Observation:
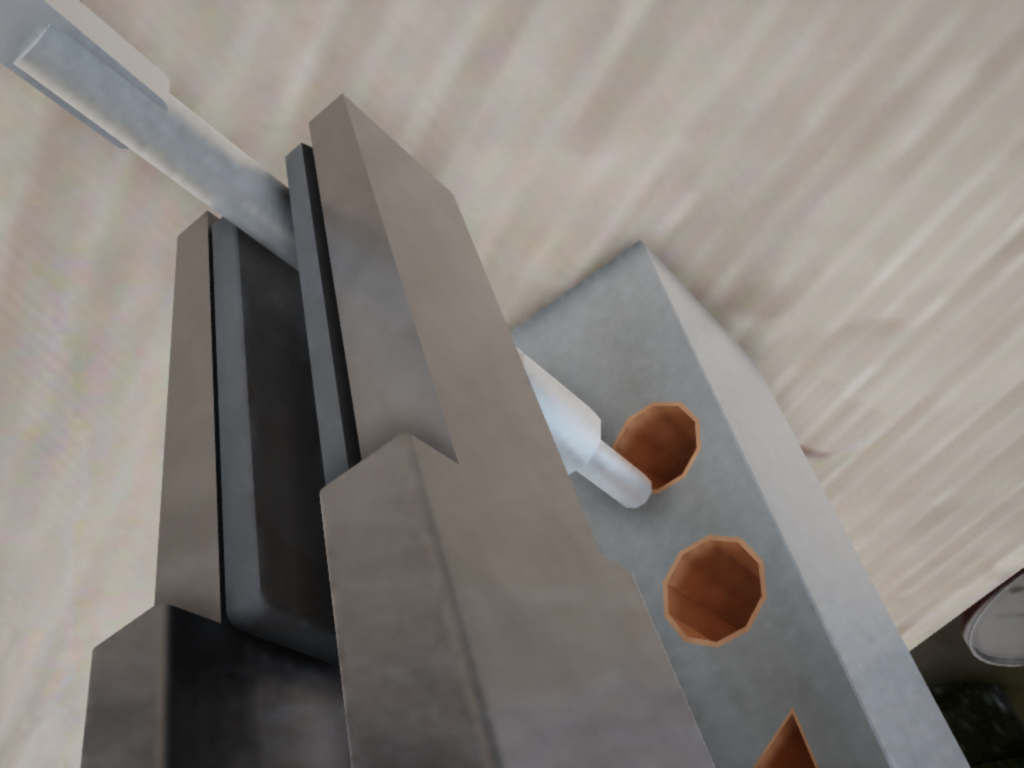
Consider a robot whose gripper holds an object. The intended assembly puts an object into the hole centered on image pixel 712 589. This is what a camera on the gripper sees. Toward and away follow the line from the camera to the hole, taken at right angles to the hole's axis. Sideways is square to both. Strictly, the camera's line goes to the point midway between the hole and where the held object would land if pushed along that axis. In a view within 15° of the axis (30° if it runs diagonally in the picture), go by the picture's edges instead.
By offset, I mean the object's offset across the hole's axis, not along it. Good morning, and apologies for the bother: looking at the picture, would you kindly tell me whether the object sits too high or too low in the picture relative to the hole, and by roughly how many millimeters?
Too high, by 4.3 mm
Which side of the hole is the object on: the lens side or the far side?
the far side
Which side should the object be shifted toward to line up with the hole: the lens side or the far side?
the lens side
